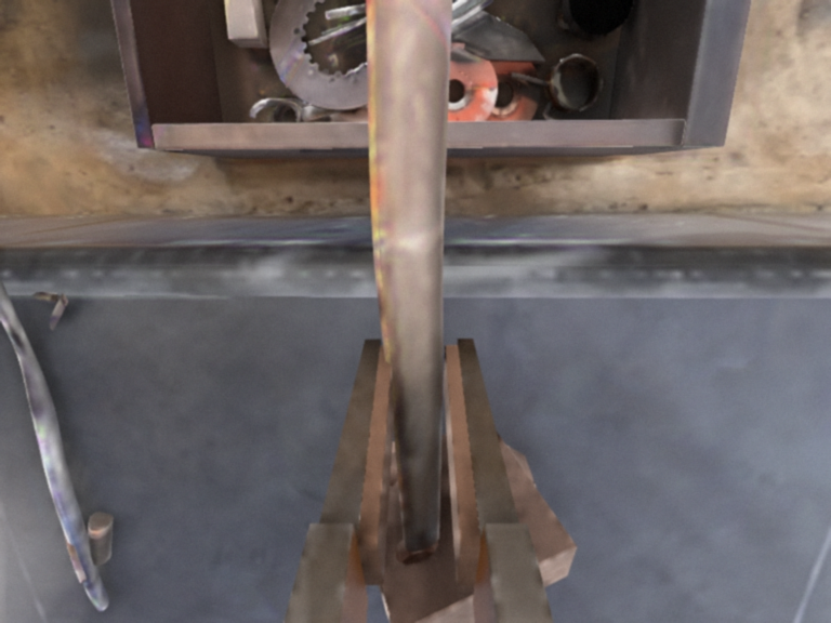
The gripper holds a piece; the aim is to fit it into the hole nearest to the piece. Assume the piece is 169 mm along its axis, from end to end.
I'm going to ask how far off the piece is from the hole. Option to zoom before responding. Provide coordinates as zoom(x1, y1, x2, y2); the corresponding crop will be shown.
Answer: zoom(360, 430, 510, 580)
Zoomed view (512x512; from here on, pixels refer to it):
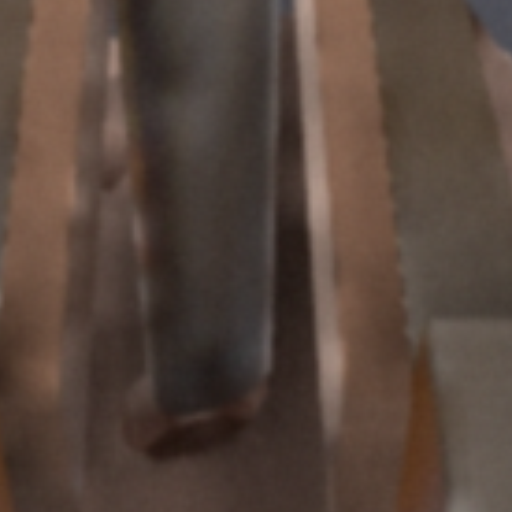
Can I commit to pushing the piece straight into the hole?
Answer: Not yet. Swing the piece's back end 3 deg left and 11 deg to the near side, pivoting on its leading end. Move the piece 1.6 mm left. Then slide it straight in.
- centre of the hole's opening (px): (192, 401)
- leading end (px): (210, 390)
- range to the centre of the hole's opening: 14.4 cm
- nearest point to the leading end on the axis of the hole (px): (190, 385)
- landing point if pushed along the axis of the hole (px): (211, 406)
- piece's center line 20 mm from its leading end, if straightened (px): (199, 259)
